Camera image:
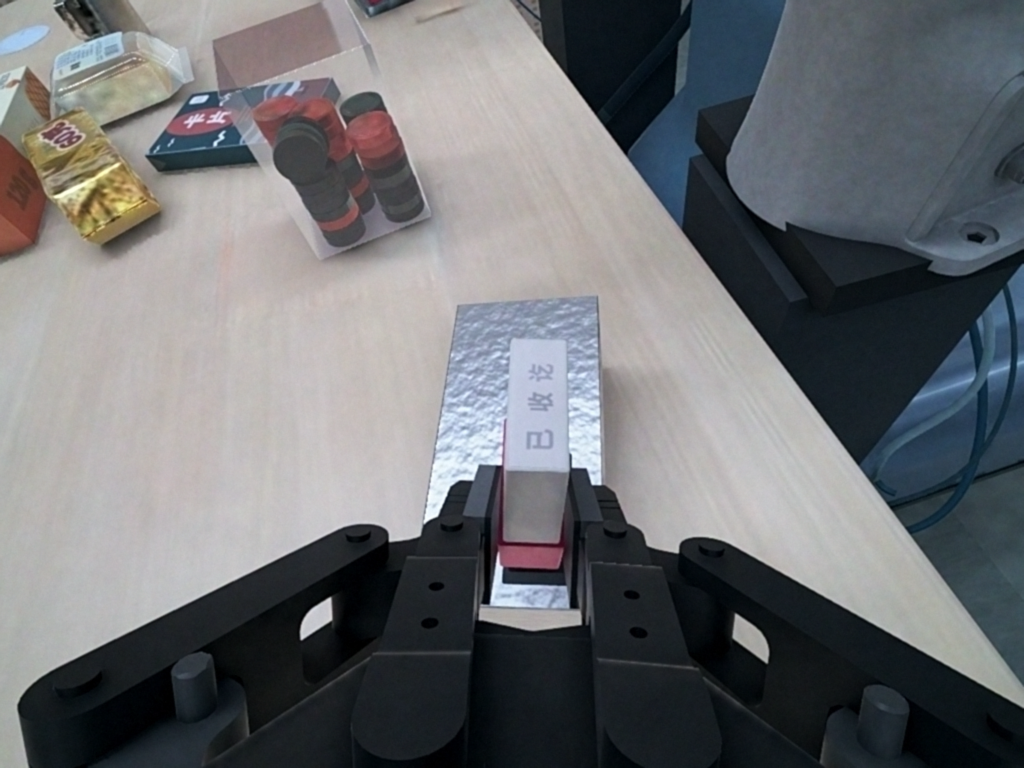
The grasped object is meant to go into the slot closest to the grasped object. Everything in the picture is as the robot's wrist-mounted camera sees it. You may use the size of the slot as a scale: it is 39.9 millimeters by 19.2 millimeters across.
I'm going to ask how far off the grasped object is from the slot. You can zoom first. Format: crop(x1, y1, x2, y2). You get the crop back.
crop(360, 320, 660, 620)
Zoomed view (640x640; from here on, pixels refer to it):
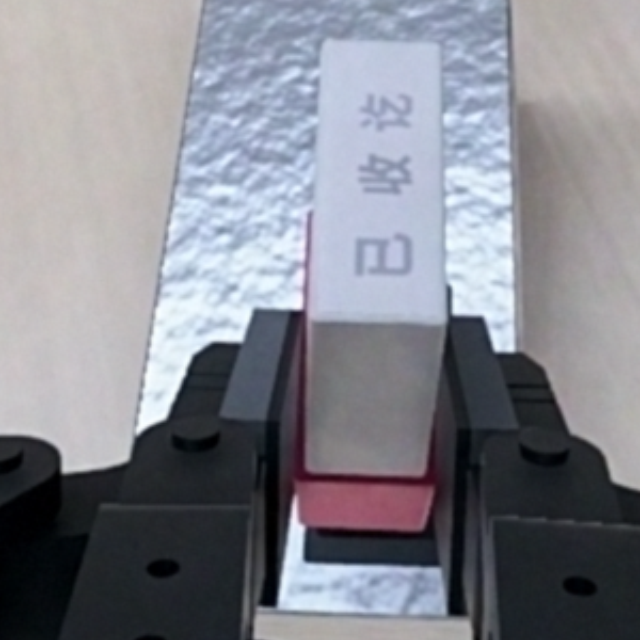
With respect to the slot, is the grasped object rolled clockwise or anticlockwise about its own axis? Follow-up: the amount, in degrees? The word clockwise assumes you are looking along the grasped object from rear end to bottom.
2° anticlockwise
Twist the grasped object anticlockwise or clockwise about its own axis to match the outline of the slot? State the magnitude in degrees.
2° clockwise
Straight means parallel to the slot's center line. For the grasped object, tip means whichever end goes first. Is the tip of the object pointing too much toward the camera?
No
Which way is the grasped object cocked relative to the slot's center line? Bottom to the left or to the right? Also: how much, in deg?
9° left
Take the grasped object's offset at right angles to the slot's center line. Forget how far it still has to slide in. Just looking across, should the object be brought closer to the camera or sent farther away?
farther away
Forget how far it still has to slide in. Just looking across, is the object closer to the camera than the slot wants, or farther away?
closer
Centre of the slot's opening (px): (381, 415)
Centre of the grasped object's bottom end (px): (363, 396)
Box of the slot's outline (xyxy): [315, 304, 441, 540]
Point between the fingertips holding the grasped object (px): (366, 400)
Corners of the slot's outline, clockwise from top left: (331, 305), (441, 304), (438, 540), (315, 537)
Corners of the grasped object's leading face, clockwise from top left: (309, 276), (422, 280), (424, 531), (296, 526)
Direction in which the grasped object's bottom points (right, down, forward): [0.00, 0.54, 0.84]
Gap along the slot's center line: 22 mm
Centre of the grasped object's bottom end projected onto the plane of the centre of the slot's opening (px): (382, 445)
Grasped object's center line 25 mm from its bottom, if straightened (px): (336, 325)
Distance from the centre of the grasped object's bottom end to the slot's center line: 5 mm
